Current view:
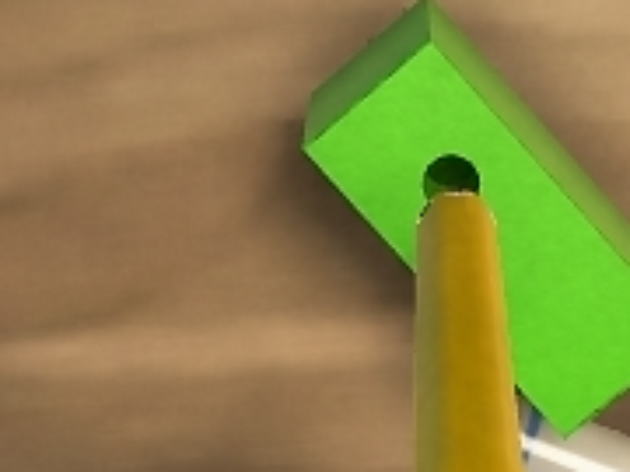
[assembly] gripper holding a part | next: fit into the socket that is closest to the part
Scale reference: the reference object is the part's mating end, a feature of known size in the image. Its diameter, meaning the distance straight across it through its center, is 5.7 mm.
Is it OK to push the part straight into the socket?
Not yet. Move the part 5.4 mm toward the bottom of the picture. Then push it straight in.
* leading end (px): (454, 190)
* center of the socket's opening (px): (451, 183)
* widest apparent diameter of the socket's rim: 58 px
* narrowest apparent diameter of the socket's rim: 56 px
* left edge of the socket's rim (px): (421, 183)
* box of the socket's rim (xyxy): [422, 155, 479, 211]
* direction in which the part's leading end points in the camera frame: [0.00, -0.24, 0.97]
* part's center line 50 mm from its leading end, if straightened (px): (466, 333)
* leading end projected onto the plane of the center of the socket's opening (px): (449, 134)
